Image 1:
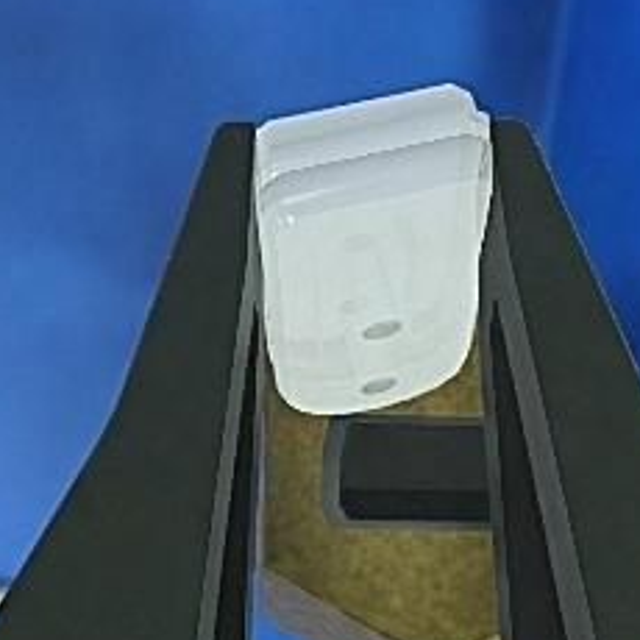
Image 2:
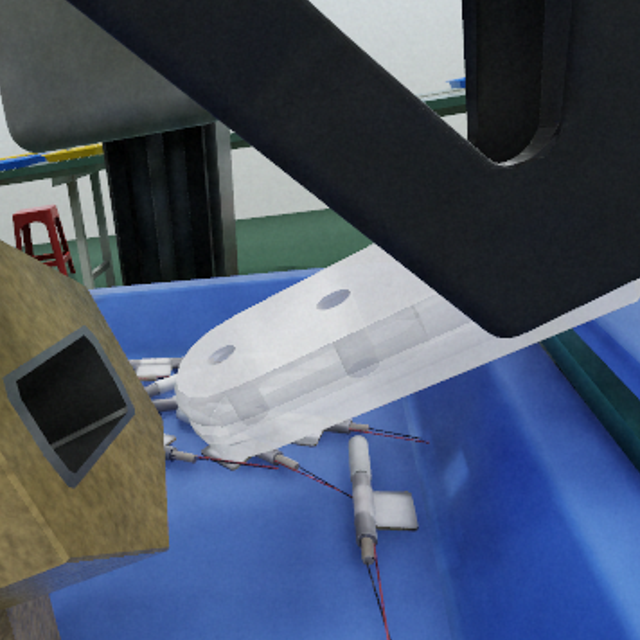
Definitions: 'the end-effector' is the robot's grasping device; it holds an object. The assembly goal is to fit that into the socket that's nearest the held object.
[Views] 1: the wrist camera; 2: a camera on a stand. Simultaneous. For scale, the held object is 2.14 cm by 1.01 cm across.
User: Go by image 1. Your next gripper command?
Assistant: Tilt the object's tail end 4° right, pivoting on its leading end. Twist it 15° clockwise, as seen from its tail end. Move the object 11.4 mm right and 6.6 mm toward the camera. Then push it straight in.
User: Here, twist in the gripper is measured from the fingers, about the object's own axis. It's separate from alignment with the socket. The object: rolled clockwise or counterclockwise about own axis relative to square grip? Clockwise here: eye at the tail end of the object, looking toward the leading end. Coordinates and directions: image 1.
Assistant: counterclockwise
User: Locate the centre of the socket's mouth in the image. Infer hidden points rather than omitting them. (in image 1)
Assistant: [440, 472]
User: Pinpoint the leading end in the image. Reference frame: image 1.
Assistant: [366, 372]
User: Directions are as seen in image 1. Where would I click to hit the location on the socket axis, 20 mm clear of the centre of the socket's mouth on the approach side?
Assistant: [463, 414]
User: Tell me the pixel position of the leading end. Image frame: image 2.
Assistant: [187, 409]
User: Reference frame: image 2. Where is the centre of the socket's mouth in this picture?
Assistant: [79, 398]
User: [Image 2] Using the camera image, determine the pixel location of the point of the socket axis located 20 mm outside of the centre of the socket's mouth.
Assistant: [221, 322]
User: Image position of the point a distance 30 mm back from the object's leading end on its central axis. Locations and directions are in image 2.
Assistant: [417, 302]
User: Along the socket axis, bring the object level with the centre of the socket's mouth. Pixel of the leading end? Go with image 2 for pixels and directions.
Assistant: [137, 433]
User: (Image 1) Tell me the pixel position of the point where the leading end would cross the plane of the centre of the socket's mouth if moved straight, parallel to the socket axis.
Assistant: [361, 397]
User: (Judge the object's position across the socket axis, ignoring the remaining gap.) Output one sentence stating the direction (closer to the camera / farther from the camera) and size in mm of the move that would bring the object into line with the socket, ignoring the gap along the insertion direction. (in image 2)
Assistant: Move it 10.7 mm closer to the camera.
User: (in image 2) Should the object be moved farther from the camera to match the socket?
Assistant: No
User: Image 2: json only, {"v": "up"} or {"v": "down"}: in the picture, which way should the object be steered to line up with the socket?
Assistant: {"v": "up"}
